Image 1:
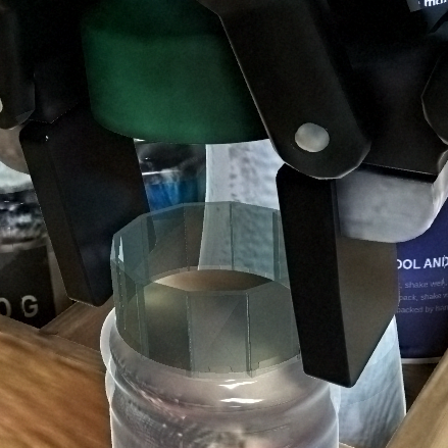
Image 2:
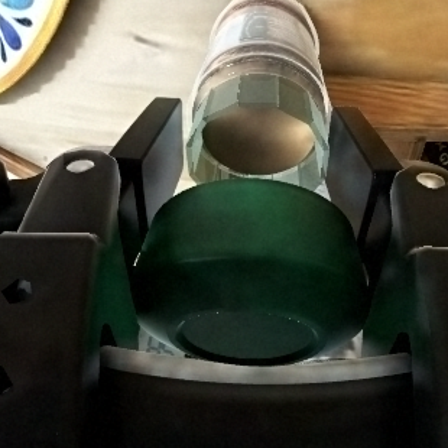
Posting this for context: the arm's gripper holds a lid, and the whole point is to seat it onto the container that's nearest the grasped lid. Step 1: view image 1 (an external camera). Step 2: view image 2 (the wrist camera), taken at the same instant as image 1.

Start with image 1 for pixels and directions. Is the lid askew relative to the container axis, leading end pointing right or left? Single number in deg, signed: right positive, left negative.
0

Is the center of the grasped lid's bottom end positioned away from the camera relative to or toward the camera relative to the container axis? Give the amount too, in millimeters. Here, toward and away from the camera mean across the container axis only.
away, 2 mm

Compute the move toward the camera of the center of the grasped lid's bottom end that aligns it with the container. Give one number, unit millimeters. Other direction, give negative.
2
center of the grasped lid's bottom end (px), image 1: (214, 102)
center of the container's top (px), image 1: (211, 243)
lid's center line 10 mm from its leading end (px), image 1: (211, 41)
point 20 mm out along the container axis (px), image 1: (205, 132)
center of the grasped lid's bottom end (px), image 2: (251, 252)
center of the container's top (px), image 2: (257, 163)
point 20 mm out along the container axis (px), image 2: (254, 227)
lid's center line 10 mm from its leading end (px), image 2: (249, 295)
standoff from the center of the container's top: 24 mm
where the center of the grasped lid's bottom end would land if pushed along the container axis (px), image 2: (255, 172)
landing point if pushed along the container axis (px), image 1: (220, 237)

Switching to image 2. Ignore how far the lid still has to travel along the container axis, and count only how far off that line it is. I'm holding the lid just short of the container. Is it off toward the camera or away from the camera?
It's off away from the camera.

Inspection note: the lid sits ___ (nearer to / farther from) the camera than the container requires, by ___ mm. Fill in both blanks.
Farther from, 3 mm
